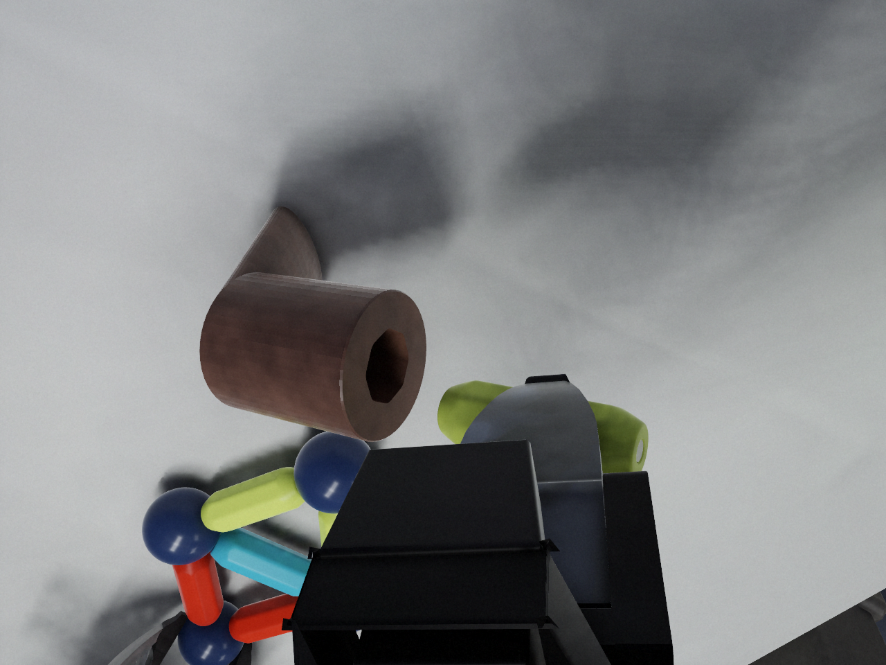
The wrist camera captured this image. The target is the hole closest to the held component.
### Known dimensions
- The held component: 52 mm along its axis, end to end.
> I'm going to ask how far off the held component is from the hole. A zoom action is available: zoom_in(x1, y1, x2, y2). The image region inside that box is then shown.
zoom_in(290, 100, 740, 550)
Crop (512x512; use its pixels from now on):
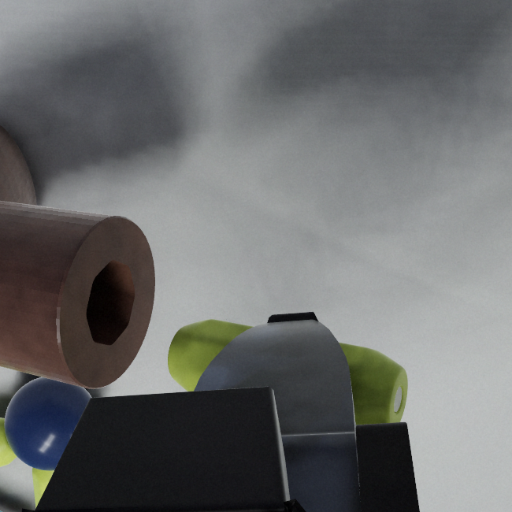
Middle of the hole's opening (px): (111, 303)
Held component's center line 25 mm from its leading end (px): (277, 373)
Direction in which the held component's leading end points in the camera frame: [-0.84, -0.12, 0.53]
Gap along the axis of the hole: 1.86 cm
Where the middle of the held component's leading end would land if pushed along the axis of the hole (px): (116, 338)
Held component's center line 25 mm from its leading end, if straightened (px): (280, 373)
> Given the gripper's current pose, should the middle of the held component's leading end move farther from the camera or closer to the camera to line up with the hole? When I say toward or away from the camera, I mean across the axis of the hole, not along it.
Closer
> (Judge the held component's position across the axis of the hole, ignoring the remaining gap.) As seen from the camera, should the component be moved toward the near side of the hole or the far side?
near
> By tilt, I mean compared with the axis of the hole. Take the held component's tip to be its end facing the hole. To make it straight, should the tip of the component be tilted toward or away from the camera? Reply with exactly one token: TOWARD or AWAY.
TOWARD
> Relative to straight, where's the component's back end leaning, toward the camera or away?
It's leaning toward the camera.
